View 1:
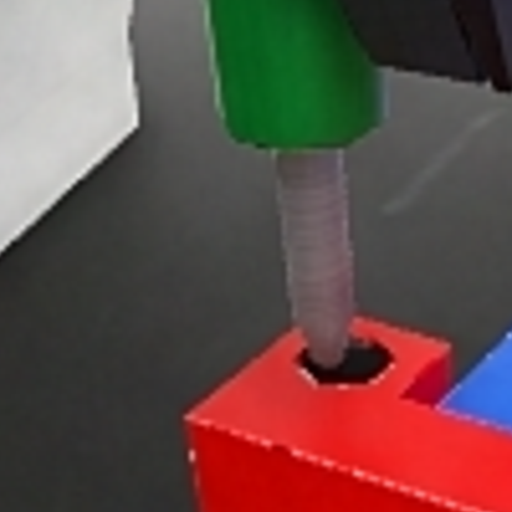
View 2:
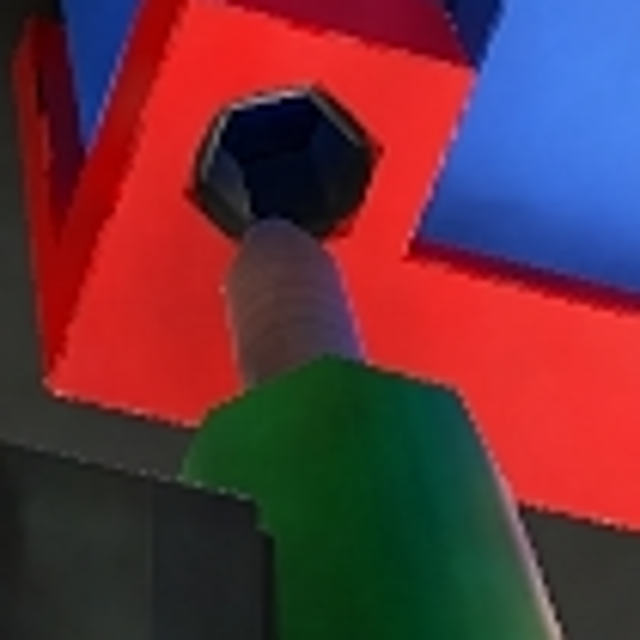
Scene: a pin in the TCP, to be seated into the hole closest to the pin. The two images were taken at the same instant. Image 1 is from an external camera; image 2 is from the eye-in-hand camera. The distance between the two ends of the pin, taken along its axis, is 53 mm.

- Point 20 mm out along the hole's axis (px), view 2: [345, 367]
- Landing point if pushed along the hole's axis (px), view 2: [267, 225]
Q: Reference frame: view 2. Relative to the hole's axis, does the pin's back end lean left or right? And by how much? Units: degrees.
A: 1 deg left
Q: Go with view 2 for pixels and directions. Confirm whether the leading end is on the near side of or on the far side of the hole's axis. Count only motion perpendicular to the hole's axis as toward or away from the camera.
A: Far side
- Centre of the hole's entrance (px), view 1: [345, 359]
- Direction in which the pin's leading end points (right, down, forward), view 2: [-0.06, -0.38, 0.92]
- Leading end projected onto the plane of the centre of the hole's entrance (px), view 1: [329, 375]
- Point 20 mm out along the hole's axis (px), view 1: [332, 171]
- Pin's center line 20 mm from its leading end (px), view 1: [309, 166]
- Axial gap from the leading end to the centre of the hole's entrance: 2 mm
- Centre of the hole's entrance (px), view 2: [284, 170]
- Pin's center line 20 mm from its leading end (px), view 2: [321, 446]
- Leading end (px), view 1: [328, 360]
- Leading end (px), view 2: [271, 240]
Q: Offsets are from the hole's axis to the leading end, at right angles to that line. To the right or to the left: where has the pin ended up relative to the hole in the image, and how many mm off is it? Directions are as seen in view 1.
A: To the left, 2 mm
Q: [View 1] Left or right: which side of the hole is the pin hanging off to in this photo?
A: left
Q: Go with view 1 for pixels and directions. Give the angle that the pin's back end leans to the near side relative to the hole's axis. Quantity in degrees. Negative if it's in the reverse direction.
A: -1
